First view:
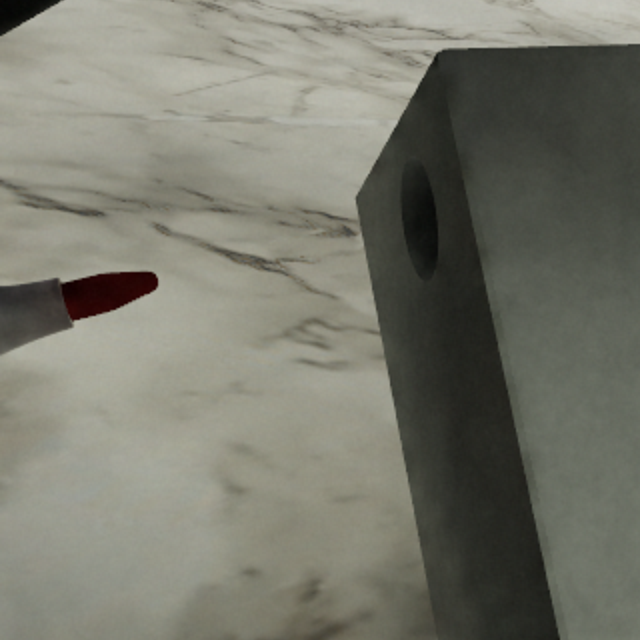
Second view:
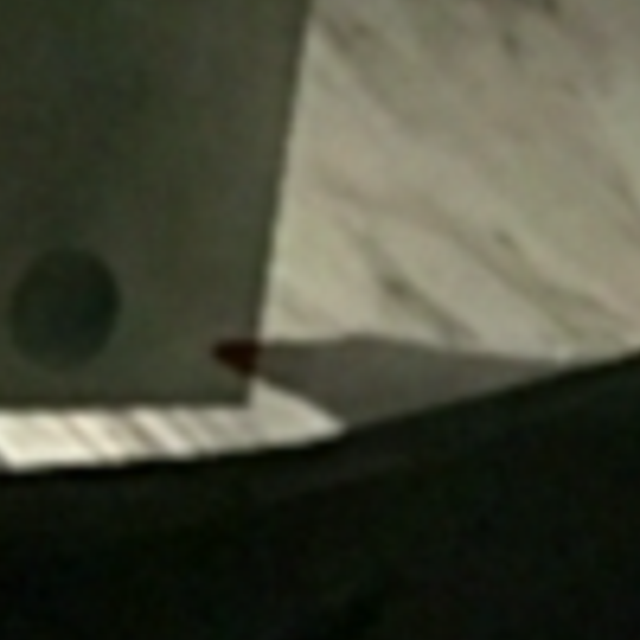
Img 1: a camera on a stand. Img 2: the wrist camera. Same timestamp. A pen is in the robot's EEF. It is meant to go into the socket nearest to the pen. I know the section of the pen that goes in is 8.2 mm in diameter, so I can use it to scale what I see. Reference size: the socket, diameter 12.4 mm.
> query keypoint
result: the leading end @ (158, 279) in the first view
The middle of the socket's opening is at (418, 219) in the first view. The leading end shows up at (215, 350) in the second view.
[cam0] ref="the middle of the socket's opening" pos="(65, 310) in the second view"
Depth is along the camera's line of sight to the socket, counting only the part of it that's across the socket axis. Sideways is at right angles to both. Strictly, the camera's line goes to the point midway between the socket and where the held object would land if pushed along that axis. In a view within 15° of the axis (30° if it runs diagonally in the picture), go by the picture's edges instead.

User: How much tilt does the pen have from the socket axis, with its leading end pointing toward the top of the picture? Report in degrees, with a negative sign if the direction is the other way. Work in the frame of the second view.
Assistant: -9
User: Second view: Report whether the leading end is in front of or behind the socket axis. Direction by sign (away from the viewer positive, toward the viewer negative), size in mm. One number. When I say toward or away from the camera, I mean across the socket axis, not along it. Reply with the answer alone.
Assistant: 0
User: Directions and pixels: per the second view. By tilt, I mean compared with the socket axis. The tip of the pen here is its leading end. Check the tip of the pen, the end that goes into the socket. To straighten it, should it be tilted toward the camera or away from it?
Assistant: Away from it
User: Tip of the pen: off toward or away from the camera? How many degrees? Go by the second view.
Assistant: Toward, 4°
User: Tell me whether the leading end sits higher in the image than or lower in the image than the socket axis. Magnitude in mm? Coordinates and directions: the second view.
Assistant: Higher, 3 mm
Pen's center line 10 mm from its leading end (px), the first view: (25, 313)
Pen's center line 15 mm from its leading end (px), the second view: (346, 378)
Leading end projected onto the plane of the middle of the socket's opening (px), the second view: (77, 284)
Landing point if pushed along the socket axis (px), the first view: (421, 247)
